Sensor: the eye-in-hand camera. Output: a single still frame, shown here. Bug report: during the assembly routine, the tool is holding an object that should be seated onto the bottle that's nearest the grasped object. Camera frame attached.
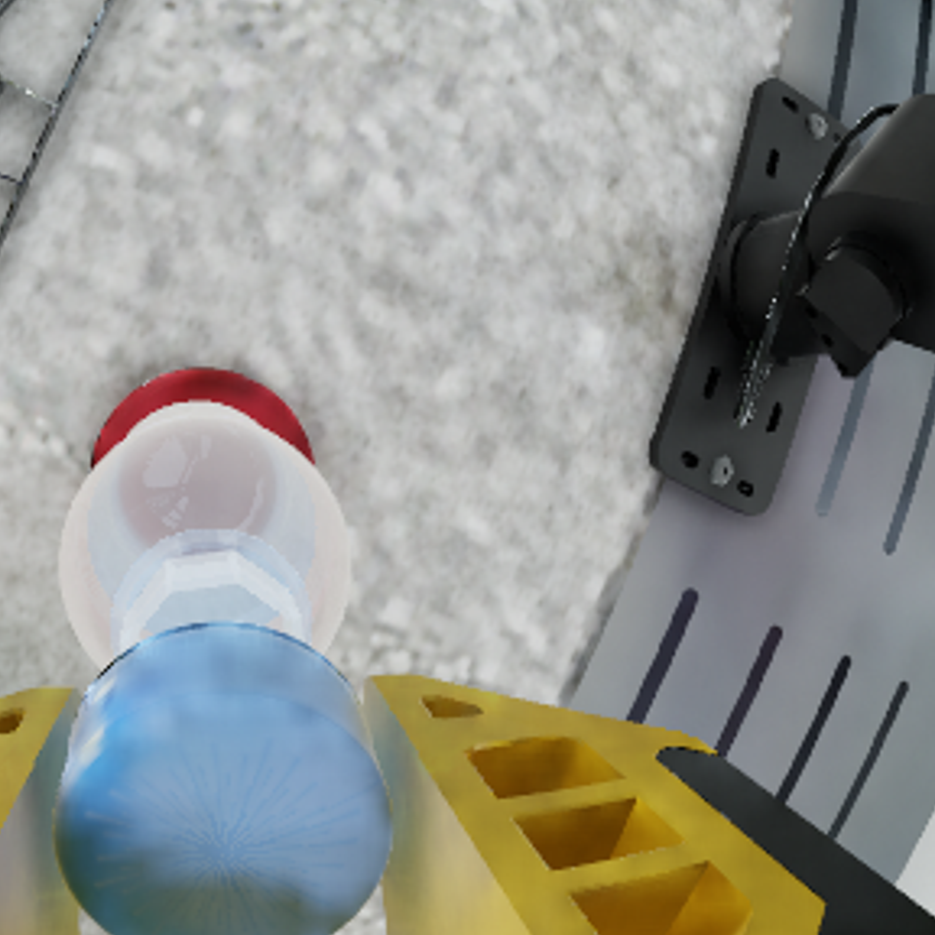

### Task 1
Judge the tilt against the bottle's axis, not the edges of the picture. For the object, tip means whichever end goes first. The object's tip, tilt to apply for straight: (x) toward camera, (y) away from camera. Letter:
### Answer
y
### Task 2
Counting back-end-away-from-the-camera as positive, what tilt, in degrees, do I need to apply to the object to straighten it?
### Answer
-2.9 degrees
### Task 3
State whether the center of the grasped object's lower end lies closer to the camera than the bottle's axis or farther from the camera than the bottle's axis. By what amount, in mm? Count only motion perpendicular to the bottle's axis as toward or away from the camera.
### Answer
2 mm farther
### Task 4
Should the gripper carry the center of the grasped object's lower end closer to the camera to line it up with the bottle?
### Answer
Yes
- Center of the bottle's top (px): (215, 666)
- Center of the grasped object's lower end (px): (220, 756)
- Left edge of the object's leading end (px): (73, 764)
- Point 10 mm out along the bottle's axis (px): (217, 691)
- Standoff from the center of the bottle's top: 26 mm
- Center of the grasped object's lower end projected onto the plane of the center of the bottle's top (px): (213, 678)
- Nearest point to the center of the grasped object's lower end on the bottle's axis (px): (222, 741)
